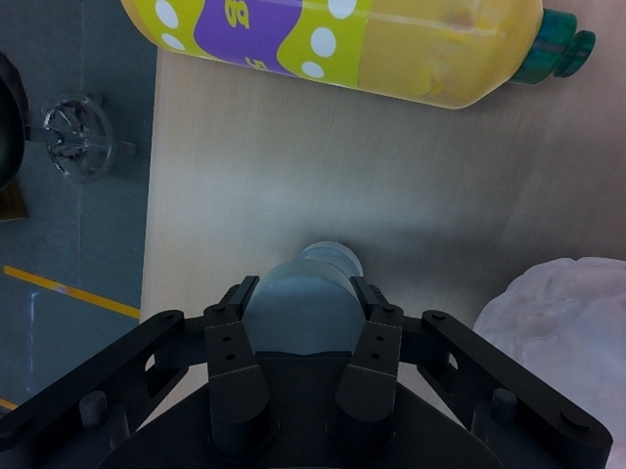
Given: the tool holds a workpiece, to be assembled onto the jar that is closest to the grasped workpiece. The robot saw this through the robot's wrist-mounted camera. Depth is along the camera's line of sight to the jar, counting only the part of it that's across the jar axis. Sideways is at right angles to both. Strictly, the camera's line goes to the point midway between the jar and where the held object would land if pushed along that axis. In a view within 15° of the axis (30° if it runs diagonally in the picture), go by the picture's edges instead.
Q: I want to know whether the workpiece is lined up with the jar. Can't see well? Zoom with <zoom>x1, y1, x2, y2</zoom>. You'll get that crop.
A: <zoom>180, 200, 400, 420</zoom>
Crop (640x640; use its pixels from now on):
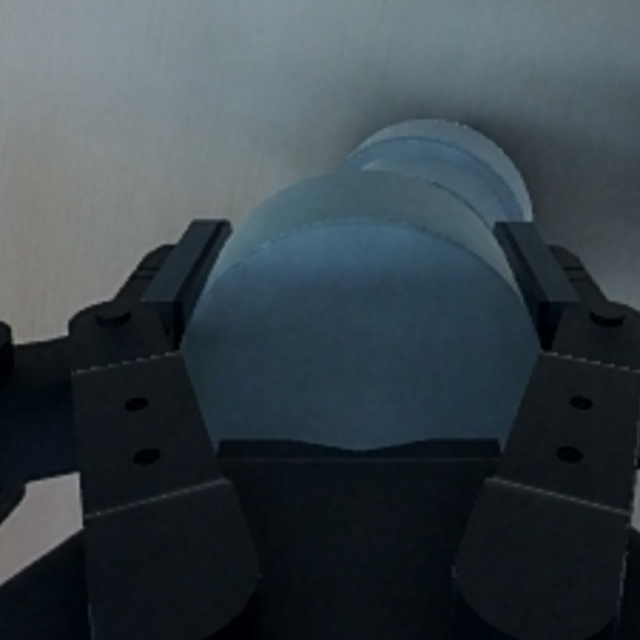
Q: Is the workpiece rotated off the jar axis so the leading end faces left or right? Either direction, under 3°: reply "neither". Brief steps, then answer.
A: Leading end at (362, 317)
20 mm back along its center line: (361, 383)
If it were straight, that would be at (328, 378)
The difference has a component of 31.6 px right
At about 6.85 px/mm, that's 31.6 / 6.85 = 4.6 mm
Its rear end leans asin(4.6 / 20) = 13° that way, so its leading end points left
Answer: left
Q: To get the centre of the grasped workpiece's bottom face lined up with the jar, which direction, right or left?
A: right
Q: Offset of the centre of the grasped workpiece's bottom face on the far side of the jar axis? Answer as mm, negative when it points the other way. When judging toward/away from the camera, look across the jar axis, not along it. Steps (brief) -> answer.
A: Leading end at (362, 317), jar at (401, 274)
Gap along the axis ≈ 32.3 mm
Pushed straight on, it lands at (400, 249)
Its miss has a component of 21.8 px closer to the camera
Scale that way ≈ 4.35 px/mm
Offset = 21.8 / 4.35 = 5.0 mm
Answer: -5.0
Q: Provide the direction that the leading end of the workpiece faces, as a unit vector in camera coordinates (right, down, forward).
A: [-0.02, -0.21, 0.98]
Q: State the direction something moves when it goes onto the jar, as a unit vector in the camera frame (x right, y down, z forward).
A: [0.22, -0.18, 0.96]
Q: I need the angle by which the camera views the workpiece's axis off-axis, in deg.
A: 28°
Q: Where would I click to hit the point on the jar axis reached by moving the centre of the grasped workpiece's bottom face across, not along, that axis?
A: (363, 348)
